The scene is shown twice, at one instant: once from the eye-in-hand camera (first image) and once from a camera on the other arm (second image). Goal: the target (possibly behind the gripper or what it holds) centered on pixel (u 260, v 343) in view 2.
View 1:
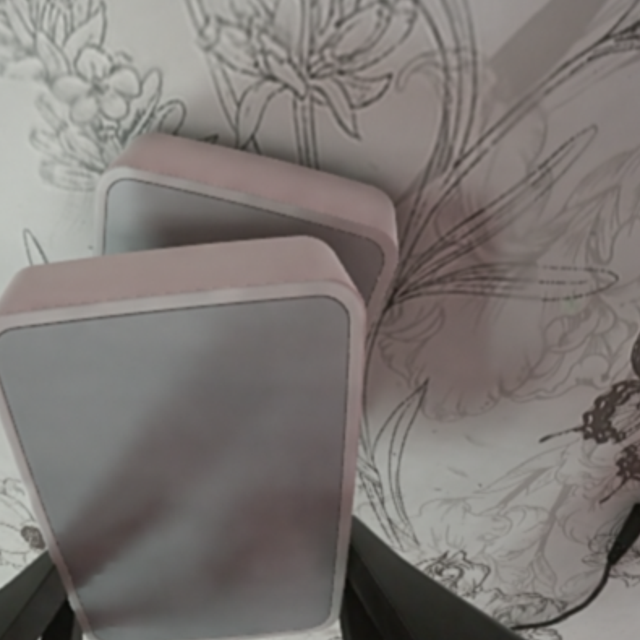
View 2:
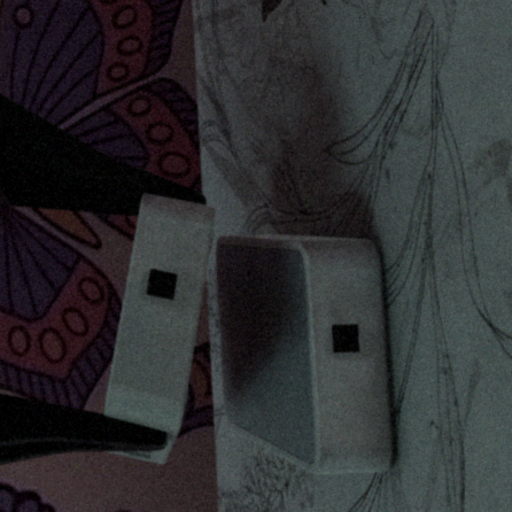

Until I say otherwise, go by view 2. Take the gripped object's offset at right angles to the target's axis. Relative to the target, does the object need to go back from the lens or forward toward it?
Back from the lens, 4 mm.

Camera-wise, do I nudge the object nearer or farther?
farther

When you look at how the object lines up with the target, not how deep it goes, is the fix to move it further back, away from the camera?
Yes

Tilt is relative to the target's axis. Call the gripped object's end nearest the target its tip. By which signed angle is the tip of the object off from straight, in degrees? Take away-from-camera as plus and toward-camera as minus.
-11.9°

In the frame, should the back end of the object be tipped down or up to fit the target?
down

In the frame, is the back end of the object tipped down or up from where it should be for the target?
up
